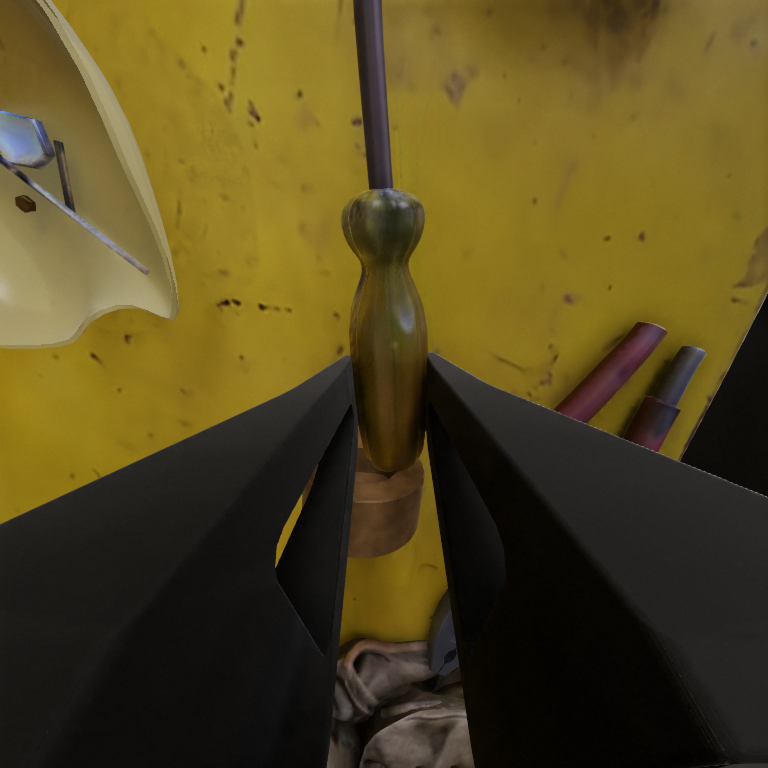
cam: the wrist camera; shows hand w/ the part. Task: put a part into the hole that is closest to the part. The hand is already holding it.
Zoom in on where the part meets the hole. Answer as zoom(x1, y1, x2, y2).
zoom(220, 170, 550, 500)
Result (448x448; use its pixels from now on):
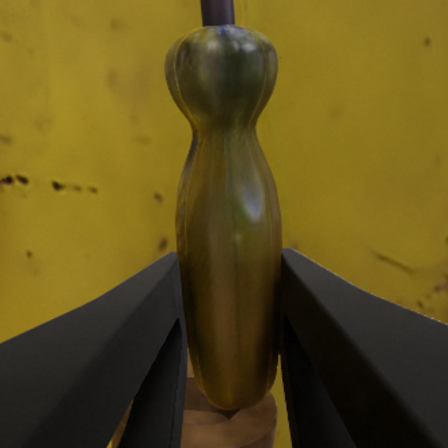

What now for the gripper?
Tilt the part's tail end 8.7° right and 10.4° farther from the camera, pivoting on its leading end. Move the part 9.5 mm left and 6.7 mm farther from the camera. Then push it straight in.
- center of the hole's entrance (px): (196, 397)
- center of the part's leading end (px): (237, 394)
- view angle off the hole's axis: 59.7°
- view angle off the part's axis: 50.1°
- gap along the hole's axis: 5.7 mm
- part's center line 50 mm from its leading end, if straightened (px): (262, 168)
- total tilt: 13.5°
